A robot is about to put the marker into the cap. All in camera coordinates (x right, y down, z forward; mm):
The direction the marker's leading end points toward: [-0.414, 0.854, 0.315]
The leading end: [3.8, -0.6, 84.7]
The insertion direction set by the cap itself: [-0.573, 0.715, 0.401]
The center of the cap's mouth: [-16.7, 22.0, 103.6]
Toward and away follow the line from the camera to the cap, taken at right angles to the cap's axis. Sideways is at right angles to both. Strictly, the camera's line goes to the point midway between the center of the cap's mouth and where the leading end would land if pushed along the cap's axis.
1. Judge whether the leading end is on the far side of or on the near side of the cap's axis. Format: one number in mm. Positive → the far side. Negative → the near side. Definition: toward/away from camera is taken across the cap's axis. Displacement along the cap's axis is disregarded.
-5.0
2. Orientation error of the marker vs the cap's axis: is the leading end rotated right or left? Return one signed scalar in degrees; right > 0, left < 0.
12
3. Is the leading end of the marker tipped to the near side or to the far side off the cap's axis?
near side
